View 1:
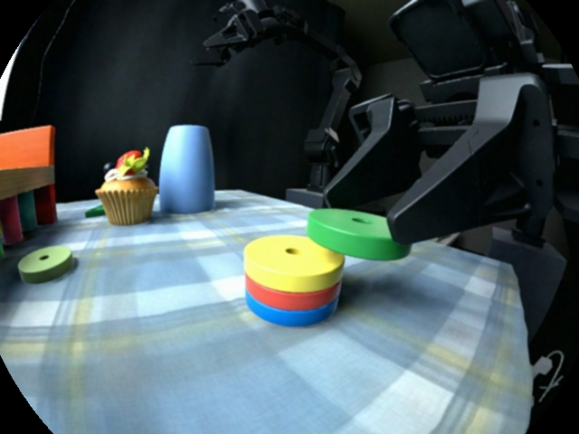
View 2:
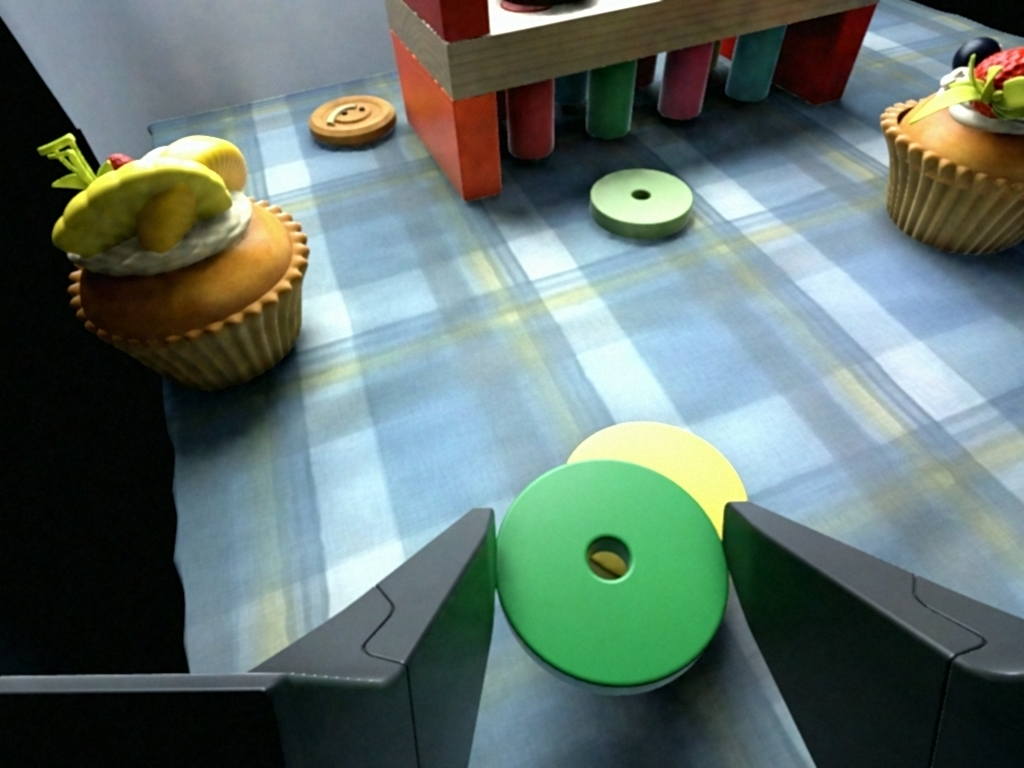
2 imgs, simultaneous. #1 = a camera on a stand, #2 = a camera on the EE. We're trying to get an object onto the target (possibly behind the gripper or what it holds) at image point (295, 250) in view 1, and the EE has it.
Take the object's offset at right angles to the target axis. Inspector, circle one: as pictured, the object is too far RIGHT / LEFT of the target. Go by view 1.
Right
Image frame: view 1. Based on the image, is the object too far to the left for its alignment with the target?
No
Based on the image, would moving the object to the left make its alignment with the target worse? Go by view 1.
No
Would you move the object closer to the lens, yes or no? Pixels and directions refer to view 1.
No
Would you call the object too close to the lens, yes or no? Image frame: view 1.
Yes
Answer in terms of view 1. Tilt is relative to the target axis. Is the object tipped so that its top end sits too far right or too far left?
right
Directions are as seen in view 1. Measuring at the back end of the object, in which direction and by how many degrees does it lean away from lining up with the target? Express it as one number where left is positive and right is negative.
-2.7°
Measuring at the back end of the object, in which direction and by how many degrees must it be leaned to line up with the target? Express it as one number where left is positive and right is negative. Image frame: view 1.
+2.7°
